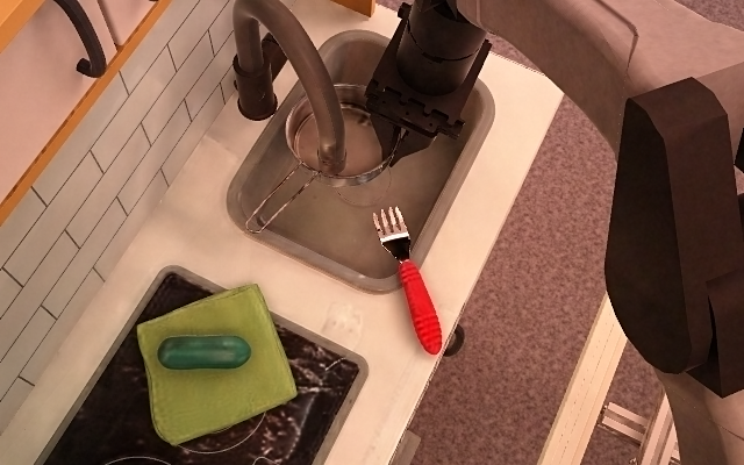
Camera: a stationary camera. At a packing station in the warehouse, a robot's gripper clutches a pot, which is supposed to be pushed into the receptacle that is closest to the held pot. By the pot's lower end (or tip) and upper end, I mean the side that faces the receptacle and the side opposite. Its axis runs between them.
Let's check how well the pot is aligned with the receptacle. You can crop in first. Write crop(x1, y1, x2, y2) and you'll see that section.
crop(90, 0, 540, 450)
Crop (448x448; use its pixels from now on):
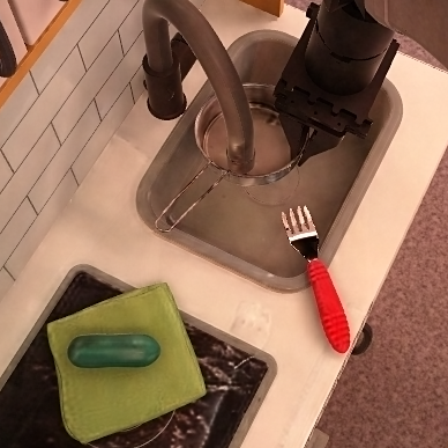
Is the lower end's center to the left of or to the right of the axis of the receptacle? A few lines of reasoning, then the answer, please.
Lower end at (251, 144), receptacle at (274, 148)
Gap along the axis ≈ 4.9 mm
Pushed straight in, it lands at (251, 147)
Its miss has a component of 22.4 px to the left
Scale that way ≈ 1.09 px/mm
Offset = 22.4 / 1.09 = 20.6 mm
Answer: left
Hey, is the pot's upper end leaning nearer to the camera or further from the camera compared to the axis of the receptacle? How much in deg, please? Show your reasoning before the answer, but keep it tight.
If it were straight, the pot would be seen about 30° from end-on
It's seen about 34° from end-on
Its upper end leans 34 - 30 = 4° further from the camera, so its lower end points nearer to the camera
Answer: further, 4°
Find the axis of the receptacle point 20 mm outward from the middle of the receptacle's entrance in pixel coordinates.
(275, 136)
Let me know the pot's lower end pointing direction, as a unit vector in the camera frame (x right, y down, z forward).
[-0.04, 0.47, 0.88]
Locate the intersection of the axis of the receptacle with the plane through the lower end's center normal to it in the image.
(274, 145)
